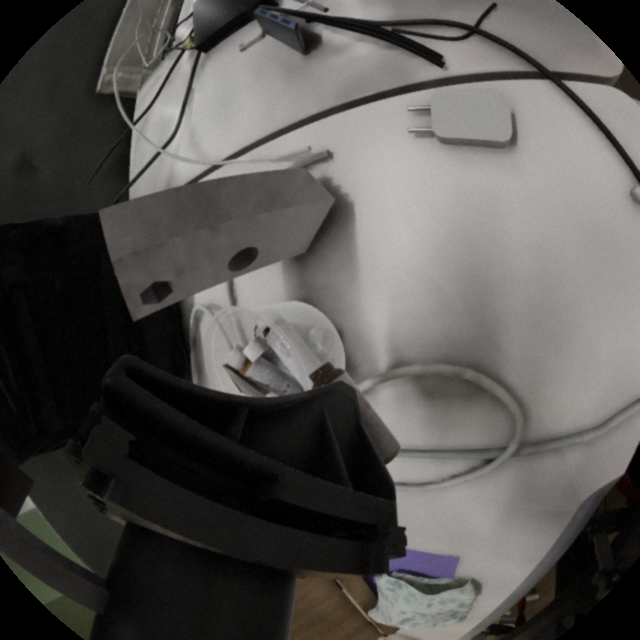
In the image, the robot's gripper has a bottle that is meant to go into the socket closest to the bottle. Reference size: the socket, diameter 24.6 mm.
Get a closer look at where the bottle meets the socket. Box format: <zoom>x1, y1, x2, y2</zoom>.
<zoom>150, 200, 470, 520</zoom>
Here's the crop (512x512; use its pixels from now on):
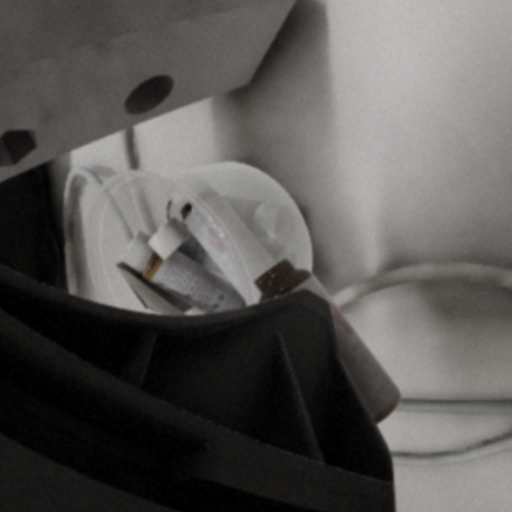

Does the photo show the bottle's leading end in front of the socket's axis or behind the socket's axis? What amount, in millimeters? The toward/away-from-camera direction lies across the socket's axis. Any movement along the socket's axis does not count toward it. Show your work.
Leading end at (270, 269), socket at (149, 95)
Gap along the axis ≈ 90.2 mm
Pushed straight in, it lands at (148, 92)
Its miss has a component of 3.0 px toward the viewer
Scale that way ≈ 1.12 px/mm
Offset = 3.0 / 1.12 = 2.7 mm
Final answer: 2.7 mm in front
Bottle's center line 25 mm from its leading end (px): (309, 323)
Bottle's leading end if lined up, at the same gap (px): (270, 270)
